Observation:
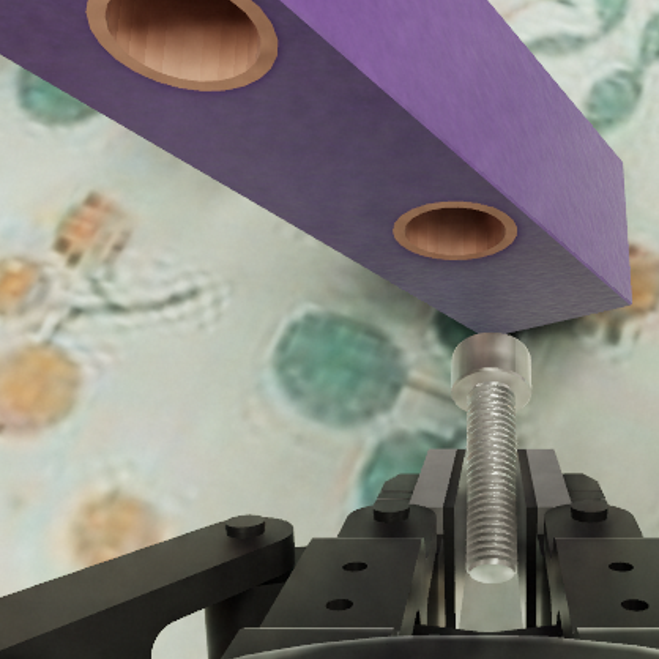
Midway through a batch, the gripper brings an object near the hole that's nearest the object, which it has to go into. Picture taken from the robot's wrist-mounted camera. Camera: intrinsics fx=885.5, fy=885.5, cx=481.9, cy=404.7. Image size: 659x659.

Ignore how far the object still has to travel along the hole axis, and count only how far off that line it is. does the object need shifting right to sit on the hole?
no

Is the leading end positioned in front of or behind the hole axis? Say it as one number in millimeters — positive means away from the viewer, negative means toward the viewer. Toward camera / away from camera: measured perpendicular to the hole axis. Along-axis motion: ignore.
13.6

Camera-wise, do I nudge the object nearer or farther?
nearer

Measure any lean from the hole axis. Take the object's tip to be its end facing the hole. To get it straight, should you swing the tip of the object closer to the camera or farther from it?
closer

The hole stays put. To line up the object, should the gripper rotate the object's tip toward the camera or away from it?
Rotate the tip 20° toward the camera.

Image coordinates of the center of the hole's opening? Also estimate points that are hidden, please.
(455, 232)

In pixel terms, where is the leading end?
(491, 356)

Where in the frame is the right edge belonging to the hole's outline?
(505, 232)

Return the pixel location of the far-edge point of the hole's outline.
(456, 255)

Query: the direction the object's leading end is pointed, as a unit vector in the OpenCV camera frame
[0.00, -0.80, 0.60]

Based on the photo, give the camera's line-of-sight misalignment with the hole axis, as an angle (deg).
62

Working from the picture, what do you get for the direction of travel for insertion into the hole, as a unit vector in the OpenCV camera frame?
[-0.01, -0.96, 0.28]

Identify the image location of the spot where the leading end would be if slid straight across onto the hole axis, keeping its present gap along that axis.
(455, 333)

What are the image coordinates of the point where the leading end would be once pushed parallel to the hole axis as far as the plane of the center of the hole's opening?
(489, 261)
